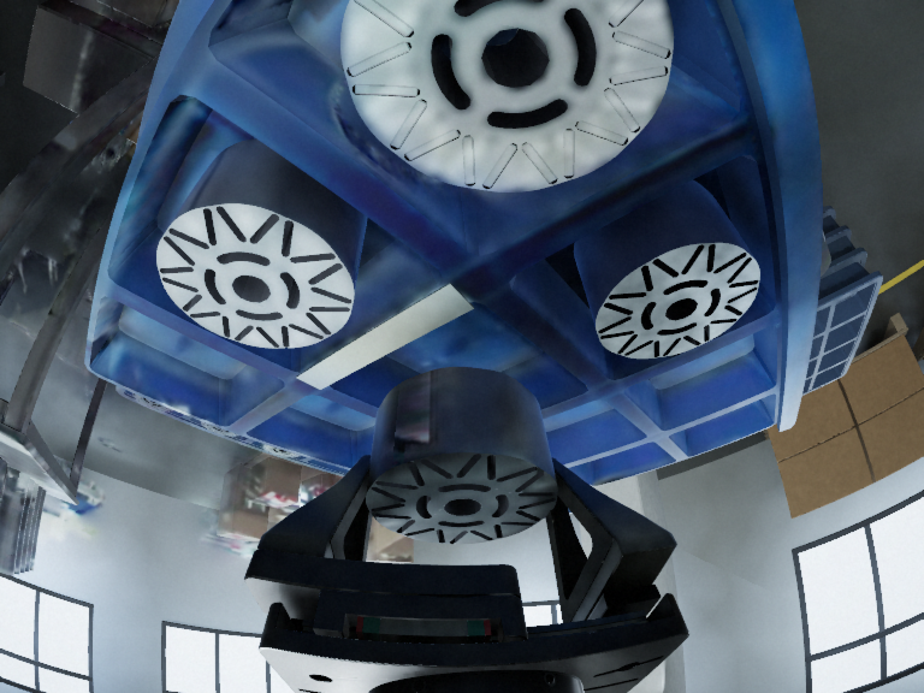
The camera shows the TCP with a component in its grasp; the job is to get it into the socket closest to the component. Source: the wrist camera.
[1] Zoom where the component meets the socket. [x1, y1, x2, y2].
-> [190, 20, 740, 570]
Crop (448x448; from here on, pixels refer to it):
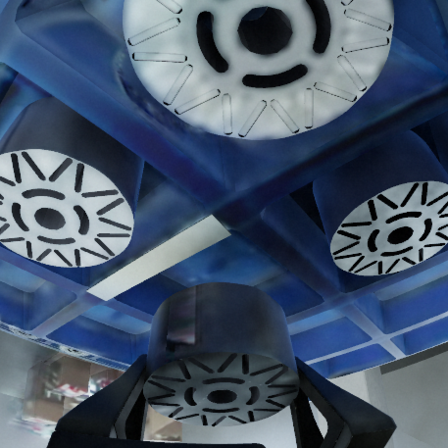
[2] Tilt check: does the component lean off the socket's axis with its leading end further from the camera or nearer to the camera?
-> Further
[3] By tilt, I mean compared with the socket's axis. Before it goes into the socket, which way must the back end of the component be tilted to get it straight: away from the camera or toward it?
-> The back end must be tilted 17.0° away from the camera.
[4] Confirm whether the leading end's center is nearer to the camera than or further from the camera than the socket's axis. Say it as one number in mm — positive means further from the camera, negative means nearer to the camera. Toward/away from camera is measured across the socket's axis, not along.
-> -20
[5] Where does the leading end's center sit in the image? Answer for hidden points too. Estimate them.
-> (219, 332)
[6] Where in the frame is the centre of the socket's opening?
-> (224, 300)
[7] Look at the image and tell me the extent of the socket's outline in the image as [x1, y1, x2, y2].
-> [110, 226, 328, 341]
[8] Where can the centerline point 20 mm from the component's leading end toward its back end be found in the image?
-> (220, 361)
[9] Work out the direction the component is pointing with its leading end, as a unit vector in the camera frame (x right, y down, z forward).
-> [-0.04, -0.63, 0.77]
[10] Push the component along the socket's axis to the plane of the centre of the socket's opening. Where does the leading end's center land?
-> (217, 285)
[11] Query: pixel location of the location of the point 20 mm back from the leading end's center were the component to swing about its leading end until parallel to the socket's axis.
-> (220, 366)
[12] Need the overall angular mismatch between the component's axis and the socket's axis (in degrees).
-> 17.0
